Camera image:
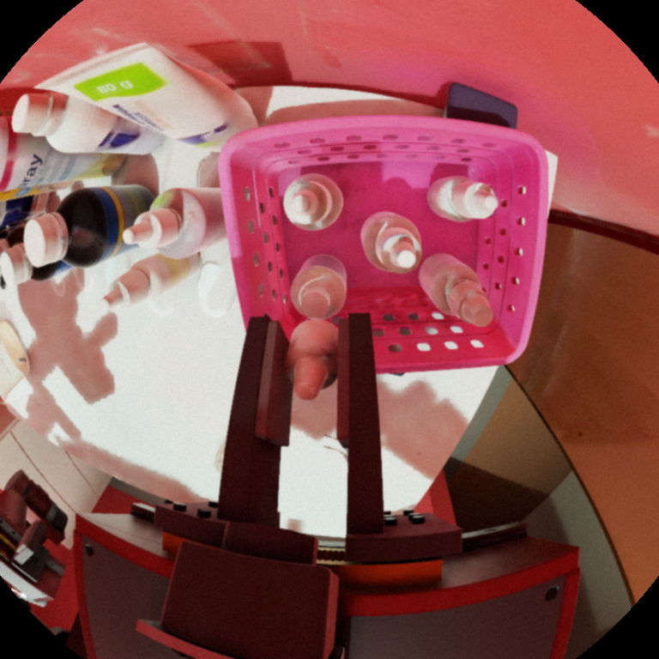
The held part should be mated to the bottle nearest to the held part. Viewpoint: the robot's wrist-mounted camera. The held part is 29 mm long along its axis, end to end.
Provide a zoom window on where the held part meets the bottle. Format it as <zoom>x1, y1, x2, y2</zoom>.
<zoom>220, 280, 400, 460</zoom>
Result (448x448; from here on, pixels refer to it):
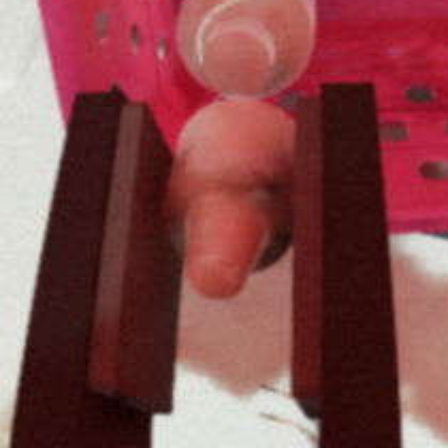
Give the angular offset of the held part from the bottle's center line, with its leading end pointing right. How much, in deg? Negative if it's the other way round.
+1
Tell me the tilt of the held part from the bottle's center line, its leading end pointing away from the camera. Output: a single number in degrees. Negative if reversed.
-1
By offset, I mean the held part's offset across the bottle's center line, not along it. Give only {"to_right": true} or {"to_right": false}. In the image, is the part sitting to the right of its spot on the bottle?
{"to_right": true}
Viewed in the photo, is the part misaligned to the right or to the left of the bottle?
Right
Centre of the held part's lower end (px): (242, 156)
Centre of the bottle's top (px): (236, 64)
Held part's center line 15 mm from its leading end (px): (230, 213)
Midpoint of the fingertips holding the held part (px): (235, 144)
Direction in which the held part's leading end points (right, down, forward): [0.08, -0.46, 0.88]
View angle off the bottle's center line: 23°
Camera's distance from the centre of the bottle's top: 13.7 cm
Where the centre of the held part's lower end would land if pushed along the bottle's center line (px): (260, 70)
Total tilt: 1°
